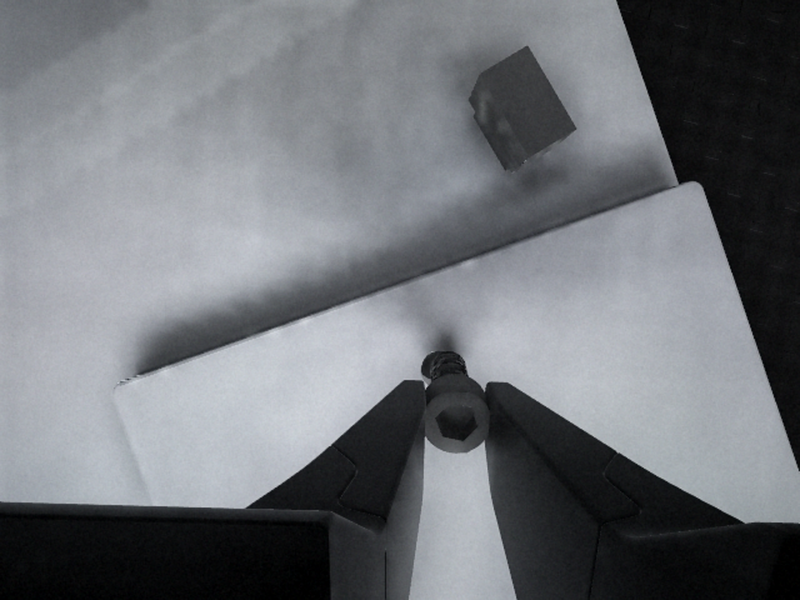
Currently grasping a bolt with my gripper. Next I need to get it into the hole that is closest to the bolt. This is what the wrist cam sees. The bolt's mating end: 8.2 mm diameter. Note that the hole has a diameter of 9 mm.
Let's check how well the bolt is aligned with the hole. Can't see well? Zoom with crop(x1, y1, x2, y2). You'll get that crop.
crop(370, 300, 500, 430)
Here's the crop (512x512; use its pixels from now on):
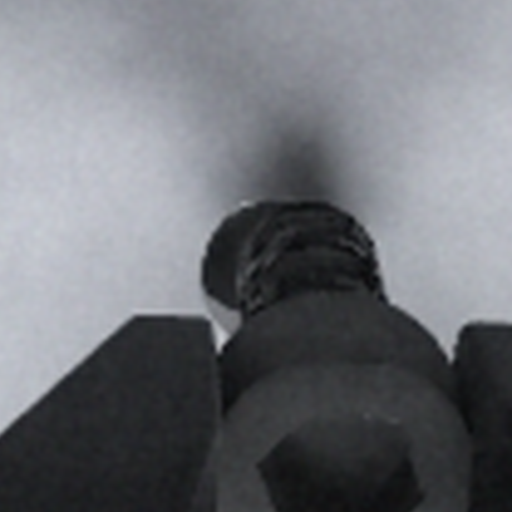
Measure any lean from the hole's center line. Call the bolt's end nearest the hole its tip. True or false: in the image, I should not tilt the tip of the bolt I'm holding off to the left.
False
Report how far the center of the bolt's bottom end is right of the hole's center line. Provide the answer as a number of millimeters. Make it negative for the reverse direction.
+1
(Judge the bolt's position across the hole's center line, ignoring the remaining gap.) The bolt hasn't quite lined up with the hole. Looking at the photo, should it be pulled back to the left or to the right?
It should be pulled back to the left.
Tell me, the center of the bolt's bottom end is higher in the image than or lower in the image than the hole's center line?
Higher
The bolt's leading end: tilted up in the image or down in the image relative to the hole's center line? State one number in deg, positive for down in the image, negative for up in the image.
-13
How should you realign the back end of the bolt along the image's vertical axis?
Tilt it up
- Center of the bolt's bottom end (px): x=306, y=265
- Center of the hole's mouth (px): x=276, y=274
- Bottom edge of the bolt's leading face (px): x=305, y=331
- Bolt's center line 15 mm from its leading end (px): x=323, y=367
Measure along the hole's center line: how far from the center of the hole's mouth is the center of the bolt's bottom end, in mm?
Hard to tell when looking along the axis: roughly 3 to 17 mm. A look from the side would settle it.
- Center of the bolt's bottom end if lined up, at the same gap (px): x=284, y=284
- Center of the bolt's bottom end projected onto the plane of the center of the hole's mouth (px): x=296, y=255
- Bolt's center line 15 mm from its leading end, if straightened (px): x=341, y=303
